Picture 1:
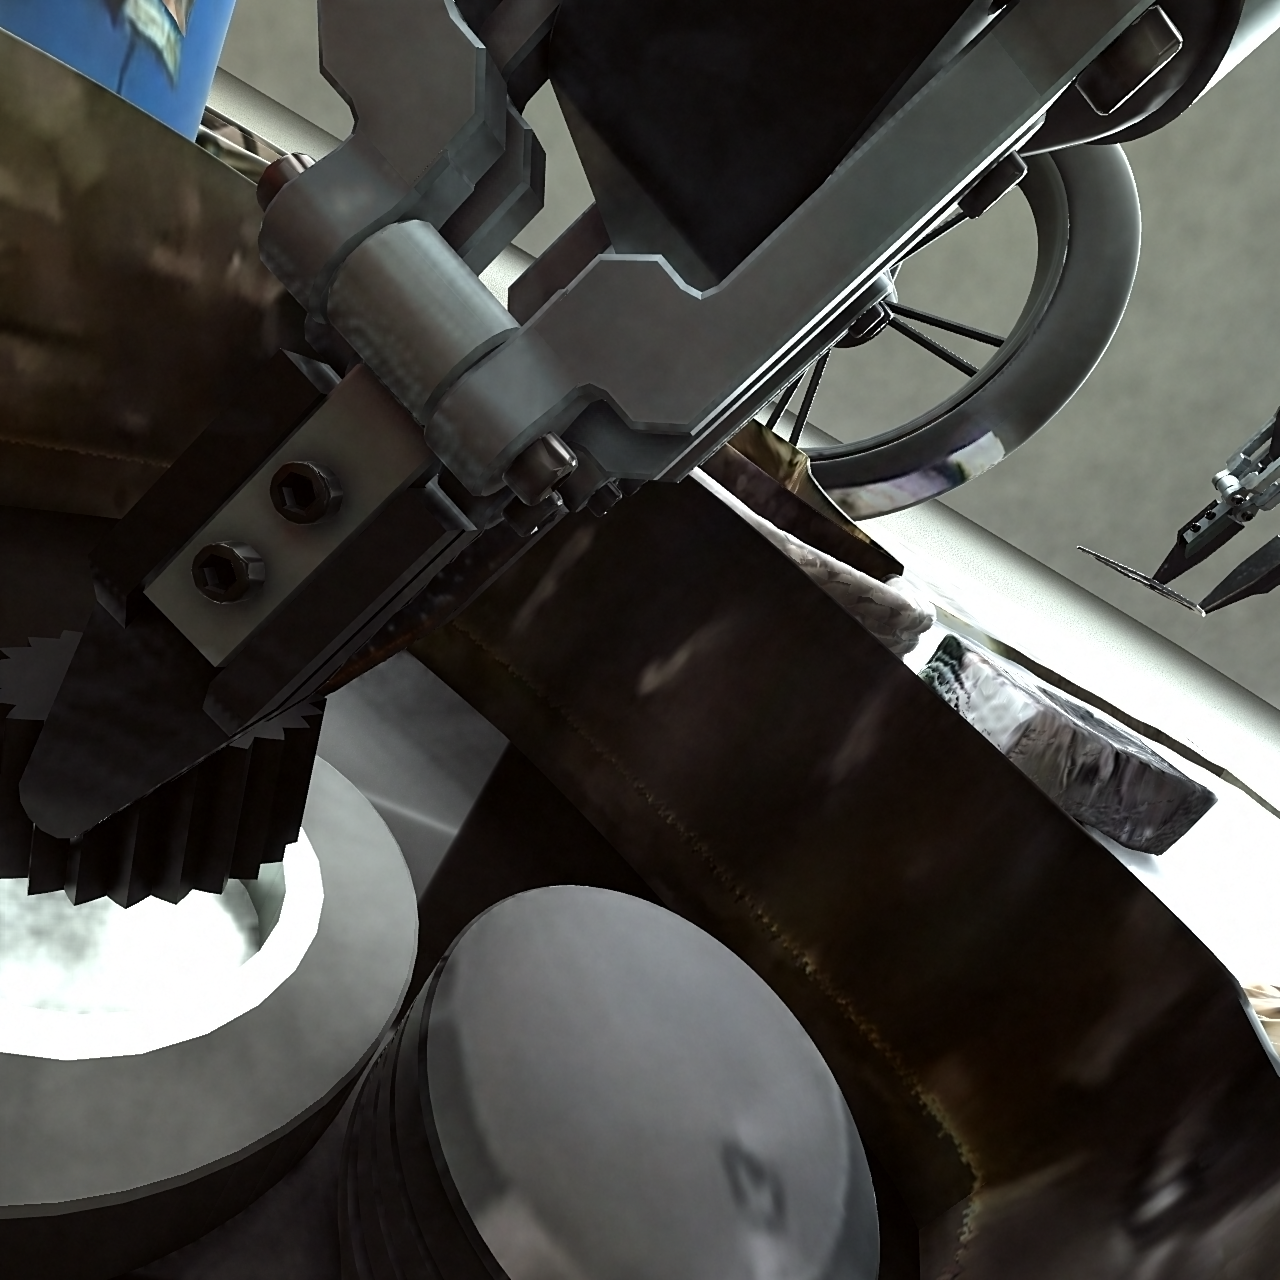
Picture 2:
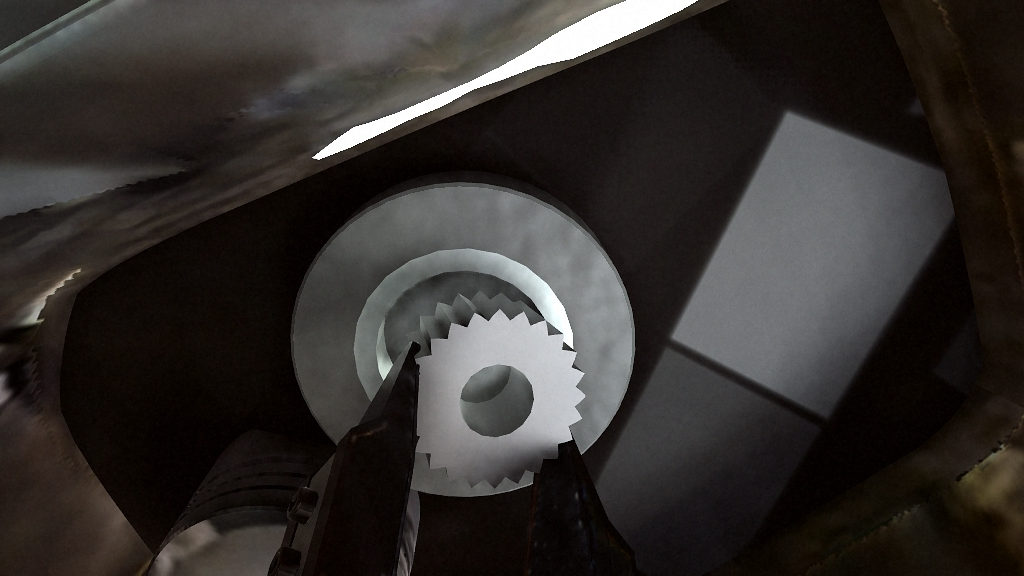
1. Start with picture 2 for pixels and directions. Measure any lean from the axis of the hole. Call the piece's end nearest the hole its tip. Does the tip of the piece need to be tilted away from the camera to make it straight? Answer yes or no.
no

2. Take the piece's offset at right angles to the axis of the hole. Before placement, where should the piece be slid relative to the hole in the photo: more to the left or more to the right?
It should be slid more to the left.

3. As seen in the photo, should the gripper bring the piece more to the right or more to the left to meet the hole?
It should bring it more to the left.

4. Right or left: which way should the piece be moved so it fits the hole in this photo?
left

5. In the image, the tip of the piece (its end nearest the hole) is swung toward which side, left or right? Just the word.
left

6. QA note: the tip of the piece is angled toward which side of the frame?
Left

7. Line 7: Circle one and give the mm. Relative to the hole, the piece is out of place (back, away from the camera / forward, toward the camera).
Back, away from the camera, 1.0 mm

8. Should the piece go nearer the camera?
Yes
